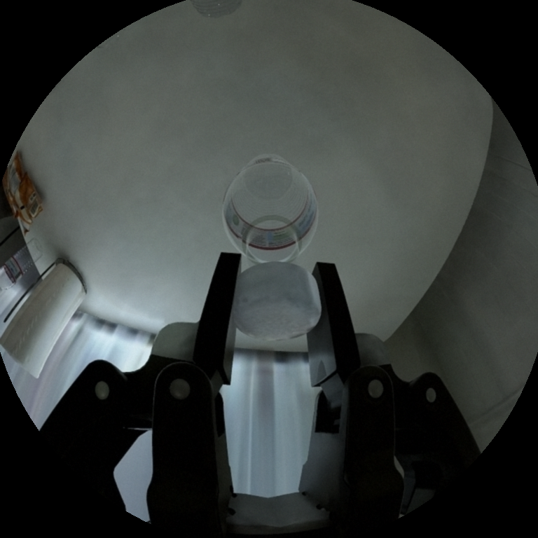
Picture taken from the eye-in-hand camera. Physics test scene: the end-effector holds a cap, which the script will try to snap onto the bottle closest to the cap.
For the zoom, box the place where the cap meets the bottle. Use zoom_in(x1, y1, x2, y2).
zoom_in(200, 190, 350, 340)
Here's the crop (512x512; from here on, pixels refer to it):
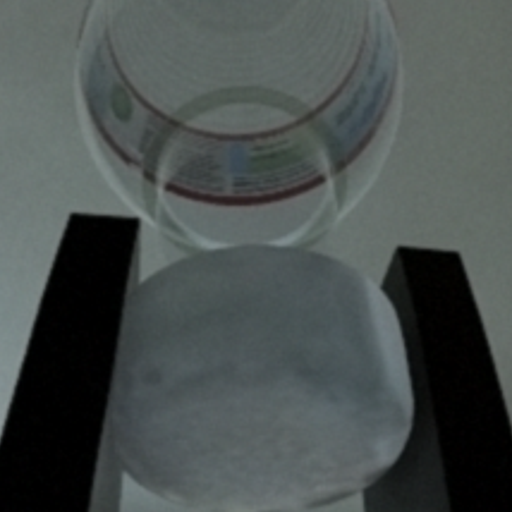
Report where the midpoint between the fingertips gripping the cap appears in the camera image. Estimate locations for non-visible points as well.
[254, 292]
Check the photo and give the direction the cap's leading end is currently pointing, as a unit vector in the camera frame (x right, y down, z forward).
[0.00, -0.67, 0.74]
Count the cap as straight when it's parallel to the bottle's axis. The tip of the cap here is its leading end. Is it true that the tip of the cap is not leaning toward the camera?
No
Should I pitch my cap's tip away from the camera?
Yes.
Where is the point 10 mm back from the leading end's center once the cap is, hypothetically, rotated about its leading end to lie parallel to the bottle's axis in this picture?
[259, 430]
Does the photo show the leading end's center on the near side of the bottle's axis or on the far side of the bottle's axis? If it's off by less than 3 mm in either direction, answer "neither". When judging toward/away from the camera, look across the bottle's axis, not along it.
neither
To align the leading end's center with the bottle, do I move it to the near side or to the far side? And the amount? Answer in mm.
1.6 mm to the near side
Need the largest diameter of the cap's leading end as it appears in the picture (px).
287
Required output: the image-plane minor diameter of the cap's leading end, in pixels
192
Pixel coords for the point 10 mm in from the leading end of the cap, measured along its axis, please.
[258, 437]
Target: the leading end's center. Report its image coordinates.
[256, 352]
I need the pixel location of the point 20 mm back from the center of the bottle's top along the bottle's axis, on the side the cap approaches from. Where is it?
[252, 338]
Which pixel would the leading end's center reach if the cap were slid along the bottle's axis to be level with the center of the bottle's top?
[250, 237]
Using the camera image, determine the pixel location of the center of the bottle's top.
[247, 226]
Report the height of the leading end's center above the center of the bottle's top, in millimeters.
20.2
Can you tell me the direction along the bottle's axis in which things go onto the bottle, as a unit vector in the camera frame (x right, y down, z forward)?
[-0.01, -0.60, 0.80]
